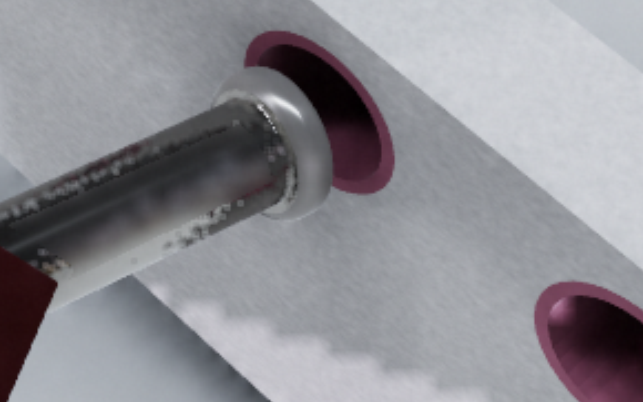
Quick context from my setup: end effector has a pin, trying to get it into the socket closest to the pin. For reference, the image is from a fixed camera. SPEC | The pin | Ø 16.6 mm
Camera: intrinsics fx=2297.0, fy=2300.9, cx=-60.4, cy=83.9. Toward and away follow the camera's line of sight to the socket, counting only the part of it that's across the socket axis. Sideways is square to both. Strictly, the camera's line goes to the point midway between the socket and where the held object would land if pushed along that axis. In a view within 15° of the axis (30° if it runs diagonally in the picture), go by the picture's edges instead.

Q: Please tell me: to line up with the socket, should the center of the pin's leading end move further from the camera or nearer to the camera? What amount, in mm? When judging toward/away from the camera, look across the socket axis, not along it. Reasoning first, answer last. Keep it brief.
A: Leading end at (283,138), socket at (317,113)
Gap along the axis ≈ 5.0 mm
Pushed straight in, it lands at (315,111)
Its miss has a component of 1.0 px further from the camera
Scale that way ≈ 4.92 px/mm
Offset = 1.0 / 4.92 = 0.2 mm
Final answer: nearer, 0.2 mm
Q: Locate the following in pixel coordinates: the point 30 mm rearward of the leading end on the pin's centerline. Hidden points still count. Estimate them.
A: (52,244)
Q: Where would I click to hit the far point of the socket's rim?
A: (286,139)
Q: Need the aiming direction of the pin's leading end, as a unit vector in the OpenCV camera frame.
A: [0.83, -0.34, 0.45]
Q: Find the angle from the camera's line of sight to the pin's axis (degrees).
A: 56 deg
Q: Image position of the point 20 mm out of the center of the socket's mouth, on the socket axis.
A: (187,221)
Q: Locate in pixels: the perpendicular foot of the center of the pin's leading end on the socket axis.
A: (285,139)
